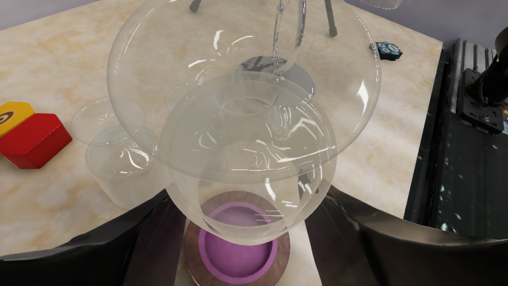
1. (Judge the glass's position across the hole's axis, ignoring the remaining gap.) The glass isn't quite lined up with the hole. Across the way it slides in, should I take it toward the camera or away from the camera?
away
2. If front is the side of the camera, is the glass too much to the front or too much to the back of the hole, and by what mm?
Too much to the front, 1 mm.
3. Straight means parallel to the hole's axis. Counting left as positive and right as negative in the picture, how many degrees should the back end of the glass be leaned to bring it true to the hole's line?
-4°
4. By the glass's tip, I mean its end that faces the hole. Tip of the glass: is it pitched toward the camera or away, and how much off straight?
Away, 14°
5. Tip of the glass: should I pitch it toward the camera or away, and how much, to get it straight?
Toward, 14°
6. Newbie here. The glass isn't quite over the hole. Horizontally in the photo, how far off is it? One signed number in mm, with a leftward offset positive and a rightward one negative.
+5 mm
